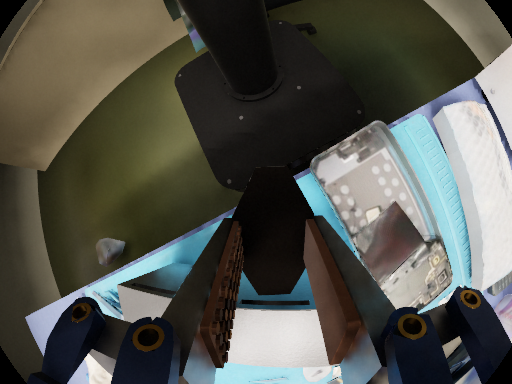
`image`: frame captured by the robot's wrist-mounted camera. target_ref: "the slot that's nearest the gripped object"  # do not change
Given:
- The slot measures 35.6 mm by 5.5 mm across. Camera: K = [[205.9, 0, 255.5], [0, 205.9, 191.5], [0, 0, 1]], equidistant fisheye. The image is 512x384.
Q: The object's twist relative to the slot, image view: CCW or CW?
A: CCW
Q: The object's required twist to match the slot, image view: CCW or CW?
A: CW
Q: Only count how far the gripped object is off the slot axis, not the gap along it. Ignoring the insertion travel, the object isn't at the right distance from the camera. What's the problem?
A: It's too far from the camera.
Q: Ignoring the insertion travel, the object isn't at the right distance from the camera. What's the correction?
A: Bring it closer to the camera.
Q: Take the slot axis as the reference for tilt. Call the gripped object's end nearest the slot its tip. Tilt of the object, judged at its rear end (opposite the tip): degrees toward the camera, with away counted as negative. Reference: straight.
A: 21°
